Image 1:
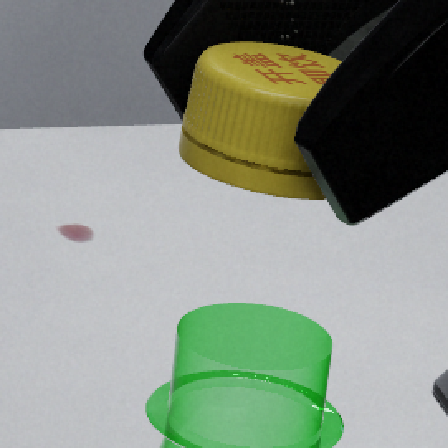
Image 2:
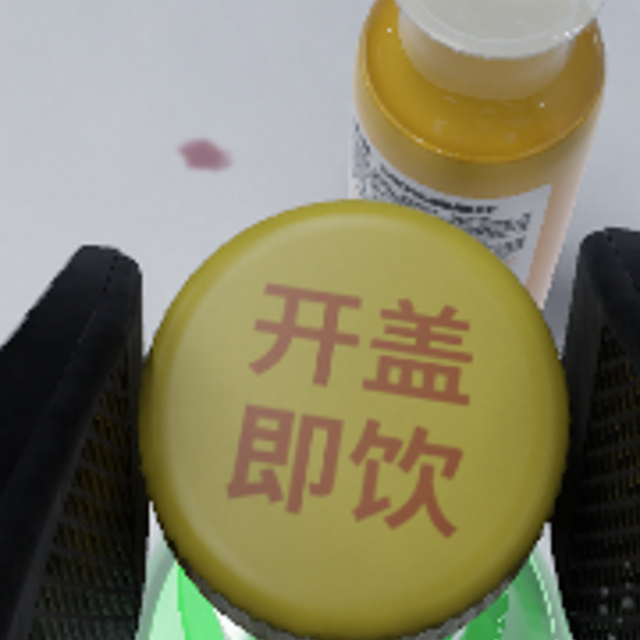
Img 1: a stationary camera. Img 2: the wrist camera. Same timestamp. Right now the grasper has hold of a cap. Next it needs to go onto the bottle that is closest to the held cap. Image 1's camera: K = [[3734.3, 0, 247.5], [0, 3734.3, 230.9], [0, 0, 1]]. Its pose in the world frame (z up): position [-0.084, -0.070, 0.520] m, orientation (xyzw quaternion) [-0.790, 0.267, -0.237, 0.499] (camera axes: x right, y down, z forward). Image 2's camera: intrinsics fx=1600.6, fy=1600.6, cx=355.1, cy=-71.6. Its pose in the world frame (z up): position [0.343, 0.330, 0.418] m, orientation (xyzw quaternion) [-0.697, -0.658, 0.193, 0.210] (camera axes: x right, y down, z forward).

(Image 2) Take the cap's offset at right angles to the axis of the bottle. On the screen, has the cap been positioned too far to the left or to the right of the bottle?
It has been positioned too far to the right.

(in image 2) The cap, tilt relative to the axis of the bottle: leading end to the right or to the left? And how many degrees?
Left, 1 degree

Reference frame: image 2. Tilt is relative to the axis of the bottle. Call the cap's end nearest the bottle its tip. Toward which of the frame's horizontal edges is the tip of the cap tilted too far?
Toward the top edge

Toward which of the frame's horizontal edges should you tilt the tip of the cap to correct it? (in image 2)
Toward the bottom edge
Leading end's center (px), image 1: [270, 166]
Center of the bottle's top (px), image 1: [254, 335]
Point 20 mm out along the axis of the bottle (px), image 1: [268, 225]
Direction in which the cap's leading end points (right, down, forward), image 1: [-0.18, 0.93, 0.32]
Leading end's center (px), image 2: [350, 445]
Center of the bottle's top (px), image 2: [341, 539]
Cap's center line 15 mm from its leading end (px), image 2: [354, 408]
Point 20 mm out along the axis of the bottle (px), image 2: [341, 484]
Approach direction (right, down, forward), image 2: [-0.01, 0.55, 0.84]
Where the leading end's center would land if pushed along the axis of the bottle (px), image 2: [348, 535]
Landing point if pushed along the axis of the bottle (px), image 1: [250, 334]

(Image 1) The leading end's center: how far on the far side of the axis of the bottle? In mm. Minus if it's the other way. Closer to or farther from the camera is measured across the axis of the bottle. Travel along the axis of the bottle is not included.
+0.2
